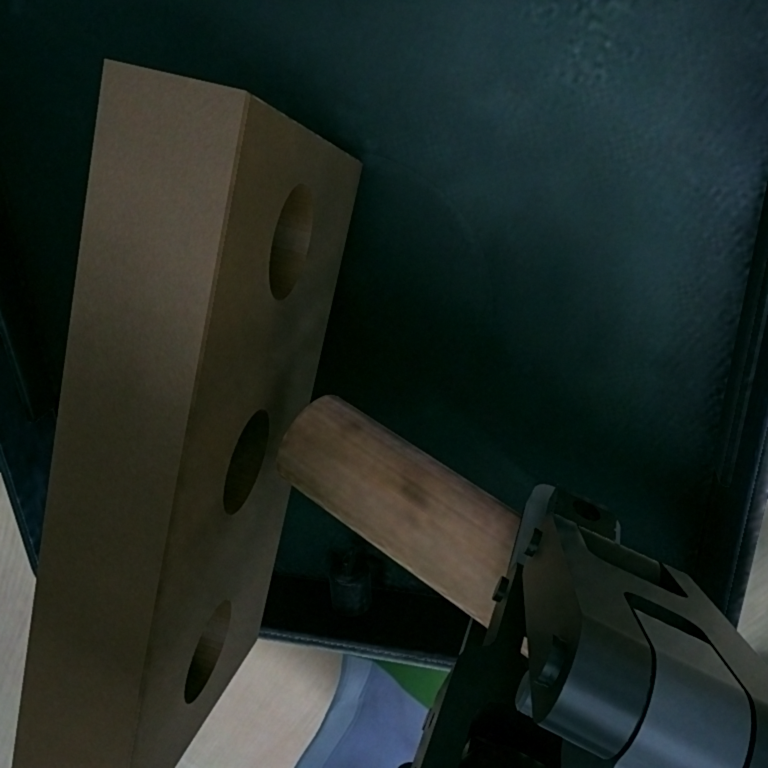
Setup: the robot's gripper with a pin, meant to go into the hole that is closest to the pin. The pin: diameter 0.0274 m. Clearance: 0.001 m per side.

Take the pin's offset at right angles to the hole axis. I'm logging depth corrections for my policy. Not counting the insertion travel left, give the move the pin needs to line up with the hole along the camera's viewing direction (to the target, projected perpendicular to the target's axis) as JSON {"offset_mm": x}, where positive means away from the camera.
{"offset_mm": -9.0}
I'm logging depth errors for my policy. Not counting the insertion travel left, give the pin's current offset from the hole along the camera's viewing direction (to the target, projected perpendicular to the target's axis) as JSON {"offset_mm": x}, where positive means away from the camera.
{"offset_mm": 9.0}
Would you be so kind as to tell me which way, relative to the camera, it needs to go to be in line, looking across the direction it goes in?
Toward the camera
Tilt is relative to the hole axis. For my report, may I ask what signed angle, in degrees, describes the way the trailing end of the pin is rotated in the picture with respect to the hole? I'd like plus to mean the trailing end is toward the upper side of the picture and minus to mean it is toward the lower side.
-16.9°
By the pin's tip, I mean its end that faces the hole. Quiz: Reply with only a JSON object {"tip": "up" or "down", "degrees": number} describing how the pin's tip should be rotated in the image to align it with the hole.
{"tip": "down", "degrees": 16.9}
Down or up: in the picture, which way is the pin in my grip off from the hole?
up
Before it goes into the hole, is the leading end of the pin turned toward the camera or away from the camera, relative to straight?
away
